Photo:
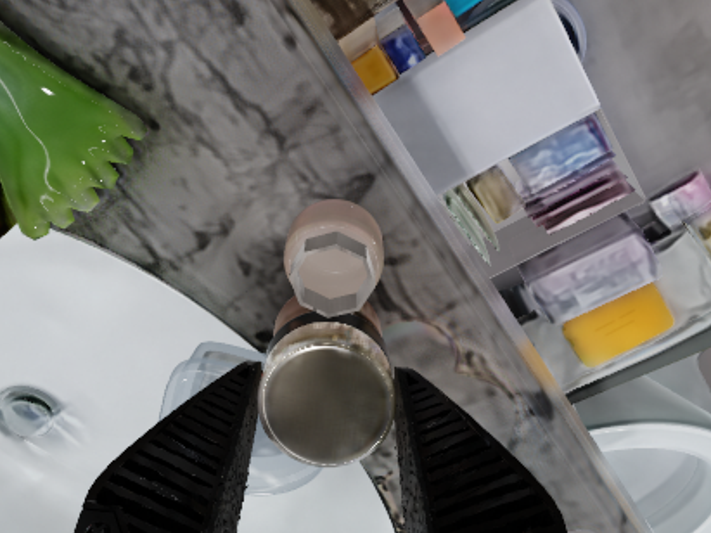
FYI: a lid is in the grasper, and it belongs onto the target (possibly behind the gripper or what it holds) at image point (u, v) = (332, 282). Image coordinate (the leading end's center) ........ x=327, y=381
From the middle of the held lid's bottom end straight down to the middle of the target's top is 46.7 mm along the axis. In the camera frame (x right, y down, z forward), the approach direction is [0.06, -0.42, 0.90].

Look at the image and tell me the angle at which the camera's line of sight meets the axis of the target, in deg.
32 degrees
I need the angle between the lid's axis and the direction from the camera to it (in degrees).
26 degrees
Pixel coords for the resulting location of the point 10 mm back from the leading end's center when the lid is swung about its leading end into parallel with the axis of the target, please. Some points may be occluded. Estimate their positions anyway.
x=325, y=409
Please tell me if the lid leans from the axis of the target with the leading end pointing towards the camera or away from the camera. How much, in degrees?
Away, 15 degrees
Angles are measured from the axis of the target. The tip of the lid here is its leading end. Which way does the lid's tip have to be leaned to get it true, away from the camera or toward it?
Toward
